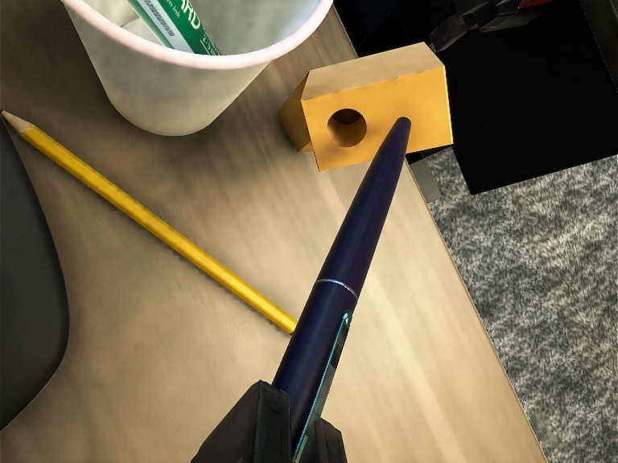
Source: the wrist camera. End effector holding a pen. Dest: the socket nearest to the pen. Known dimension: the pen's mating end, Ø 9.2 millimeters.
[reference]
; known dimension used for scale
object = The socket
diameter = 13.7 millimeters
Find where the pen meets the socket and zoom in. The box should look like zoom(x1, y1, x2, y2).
zoom(290, 0, 570, 280)
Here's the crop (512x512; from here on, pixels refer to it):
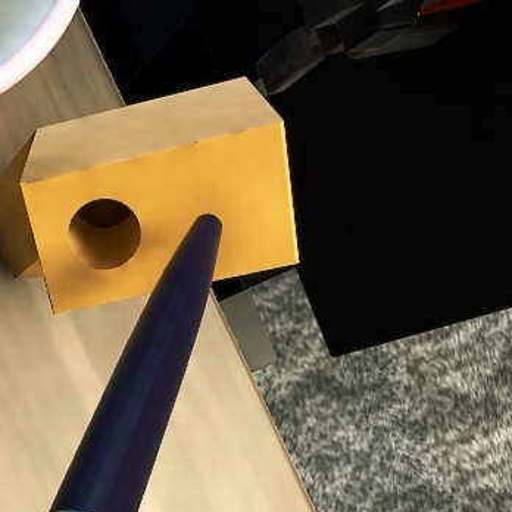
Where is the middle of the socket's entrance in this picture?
(104, 234)
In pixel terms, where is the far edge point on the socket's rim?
(110, 269)
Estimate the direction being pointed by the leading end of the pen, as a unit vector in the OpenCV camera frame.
[0.35, -0.70, 0.63]
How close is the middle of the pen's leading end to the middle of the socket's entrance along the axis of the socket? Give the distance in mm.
7 mm
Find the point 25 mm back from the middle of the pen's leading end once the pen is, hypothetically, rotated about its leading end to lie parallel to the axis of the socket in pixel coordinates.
(224, 277)
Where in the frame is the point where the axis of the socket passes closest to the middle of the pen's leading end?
(104, 247)
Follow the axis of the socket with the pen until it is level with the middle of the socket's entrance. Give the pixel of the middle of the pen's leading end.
(204, 214)
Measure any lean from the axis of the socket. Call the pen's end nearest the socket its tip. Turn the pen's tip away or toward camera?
away
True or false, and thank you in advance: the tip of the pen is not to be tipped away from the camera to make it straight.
False
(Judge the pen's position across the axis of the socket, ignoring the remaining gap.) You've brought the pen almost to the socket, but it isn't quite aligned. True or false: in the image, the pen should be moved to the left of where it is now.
True
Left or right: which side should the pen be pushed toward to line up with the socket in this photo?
left
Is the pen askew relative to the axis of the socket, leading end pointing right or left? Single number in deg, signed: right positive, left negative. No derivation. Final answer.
+19.7
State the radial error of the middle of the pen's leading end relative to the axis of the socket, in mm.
19
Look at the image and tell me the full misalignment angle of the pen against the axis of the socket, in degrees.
23.6
